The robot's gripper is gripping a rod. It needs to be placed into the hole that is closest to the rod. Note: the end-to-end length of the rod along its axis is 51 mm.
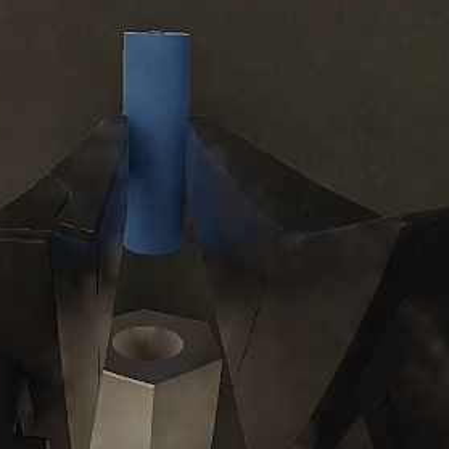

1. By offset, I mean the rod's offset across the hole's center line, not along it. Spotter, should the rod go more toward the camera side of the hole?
Yes

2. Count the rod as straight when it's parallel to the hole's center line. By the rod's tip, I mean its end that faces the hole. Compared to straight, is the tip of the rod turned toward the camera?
No

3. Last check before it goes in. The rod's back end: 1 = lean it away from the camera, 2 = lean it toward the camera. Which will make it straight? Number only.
1

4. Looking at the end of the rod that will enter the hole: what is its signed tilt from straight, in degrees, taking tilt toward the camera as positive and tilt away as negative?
-6°
